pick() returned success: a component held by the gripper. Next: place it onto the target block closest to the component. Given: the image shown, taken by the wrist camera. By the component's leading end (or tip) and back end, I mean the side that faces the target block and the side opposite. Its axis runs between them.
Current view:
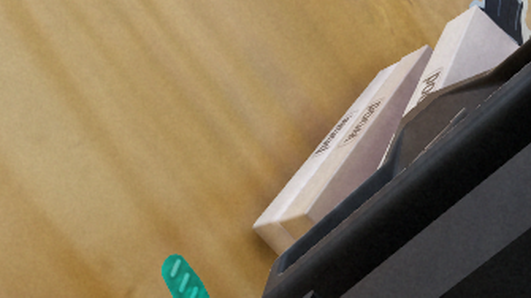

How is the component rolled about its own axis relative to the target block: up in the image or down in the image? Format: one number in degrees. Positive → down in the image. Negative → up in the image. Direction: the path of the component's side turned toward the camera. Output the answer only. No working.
7
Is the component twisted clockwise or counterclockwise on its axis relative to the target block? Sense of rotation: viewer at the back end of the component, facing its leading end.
counterclockwise
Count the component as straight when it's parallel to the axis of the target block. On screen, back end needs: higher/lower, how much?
Lower, 4°
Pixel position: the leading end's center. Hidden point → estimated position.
(437, 132)
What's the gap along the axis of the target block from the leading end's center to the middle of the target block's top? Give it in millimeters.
16.2 mm
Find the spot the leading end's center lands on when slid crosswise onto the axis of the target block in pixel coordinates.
(436, 131)
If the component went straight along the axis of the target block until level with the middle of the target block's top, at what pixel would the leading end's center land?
(401, 146)
